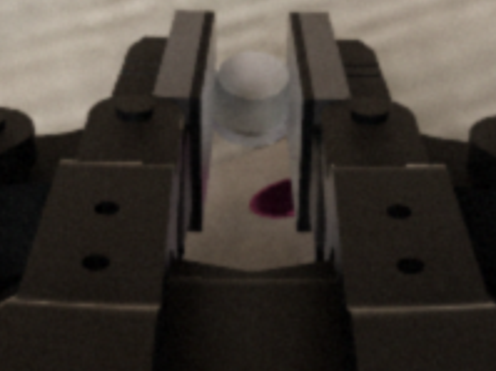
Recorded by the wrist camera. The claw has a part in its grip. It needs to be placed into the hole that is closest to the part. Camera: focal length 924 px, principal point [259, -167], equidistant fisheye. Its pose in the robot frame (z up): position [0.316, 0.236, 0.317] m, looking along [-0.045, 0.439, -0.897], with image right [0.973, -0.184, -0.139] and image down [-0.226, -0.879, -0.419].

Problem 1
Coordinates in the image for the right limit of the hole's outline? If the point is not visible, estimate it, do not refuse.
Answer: [335, 185]

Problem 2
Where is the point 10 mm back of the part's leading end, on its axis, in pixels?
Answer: [252, 76]

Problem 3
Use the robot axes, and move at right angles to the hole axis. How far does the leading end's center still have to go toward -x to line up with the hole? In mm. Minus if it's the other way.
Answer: -3.8

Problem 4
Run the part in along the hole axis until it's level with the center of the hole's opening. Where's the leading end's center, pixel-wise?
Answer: [274, 205]

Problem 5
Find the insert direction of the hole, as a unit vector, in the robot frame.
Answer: [0.00, -0.87, -0.49]

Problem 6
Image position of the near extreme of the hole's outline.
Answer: [300, 213]

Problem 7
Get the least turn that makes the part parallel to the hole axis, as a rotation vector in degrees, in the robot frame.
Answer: [-25, -7, 13]

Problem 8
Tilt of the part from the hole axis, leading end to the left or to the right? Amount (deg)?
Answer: 11 deg left

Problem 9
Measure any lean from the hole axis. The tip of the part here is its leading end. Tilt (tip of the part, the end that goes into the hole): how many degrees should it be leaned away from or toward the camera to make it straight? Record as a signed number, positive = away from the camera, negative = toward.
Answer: -27°

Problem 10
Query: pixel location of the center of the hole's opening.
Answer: [295, 195]

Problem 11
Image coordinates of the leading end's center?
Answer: [251, 118]

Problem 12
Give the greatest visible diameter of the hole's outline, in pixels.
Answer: 84

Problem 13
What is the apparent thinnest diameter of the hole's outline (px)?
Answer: 35

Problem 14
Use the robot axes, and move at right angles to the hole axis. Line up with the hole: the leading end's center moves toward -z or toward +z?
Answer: -z

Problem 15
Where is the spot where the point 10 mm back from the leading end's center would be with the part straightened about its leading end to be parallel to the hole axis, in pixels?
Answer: [238, 65]
